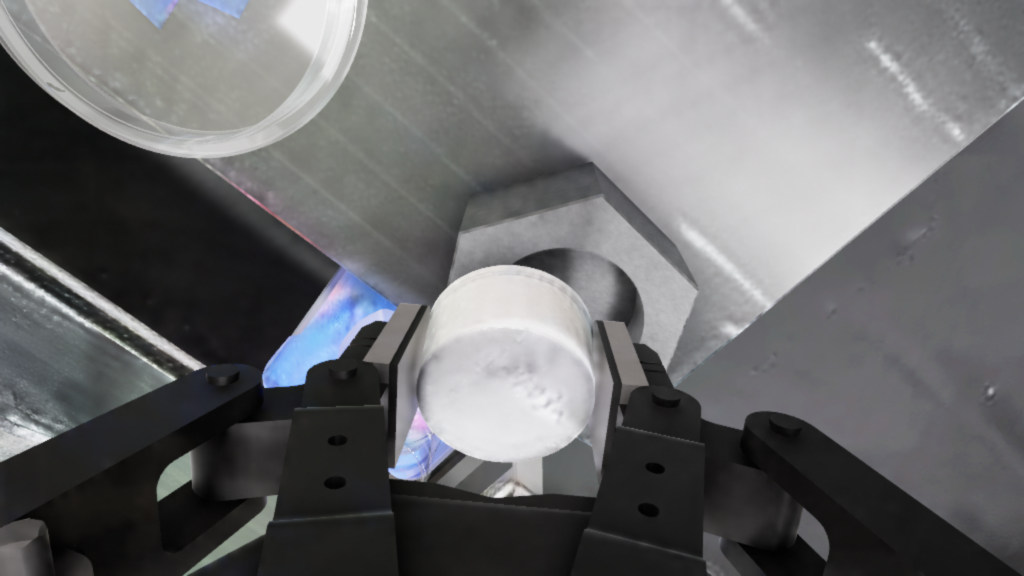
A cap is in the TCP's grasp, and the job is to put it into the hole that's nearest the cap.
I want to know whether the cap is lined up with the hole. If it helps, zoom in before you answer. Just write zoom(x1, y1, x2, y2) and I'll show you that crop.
zoom(230, 126, 680, 576)
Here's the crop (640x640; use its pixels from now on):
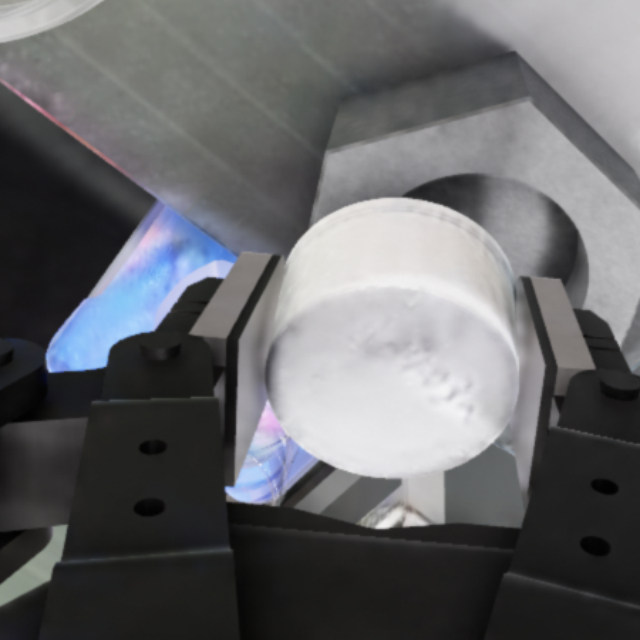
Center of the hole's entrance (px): x=472, y=281
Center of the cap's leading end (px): x=398, y=299
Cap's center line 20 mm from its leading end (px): x=392, y=375
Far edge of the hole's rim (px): x=470, y=378
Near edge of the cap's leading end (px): x=394, y=196
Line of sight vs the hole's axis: 28°
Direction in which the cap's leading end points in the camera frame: [0.04, -0.53, 0.85]
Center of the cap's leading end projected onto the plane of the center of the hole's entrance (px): x=399, y=278
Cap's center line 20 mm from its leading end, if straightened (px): x=393, y=363
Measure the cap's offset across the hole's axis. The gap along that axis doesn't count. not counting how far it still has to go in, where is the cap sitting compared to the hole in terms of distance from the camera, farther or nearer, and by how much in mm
nearer, 0.8 mm
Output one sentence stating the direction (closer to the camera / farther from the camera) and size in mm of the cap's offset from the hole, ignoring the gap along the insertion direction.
The cap is 0.8 mm closer to the camera.
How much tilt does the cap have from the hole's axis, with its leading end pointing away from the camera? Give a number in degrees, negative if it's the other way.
-7
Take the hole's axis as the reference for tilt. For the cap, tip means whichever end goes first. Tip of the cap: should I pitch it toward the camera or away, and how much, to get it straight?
Away, 7°
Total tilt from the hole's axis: 7°
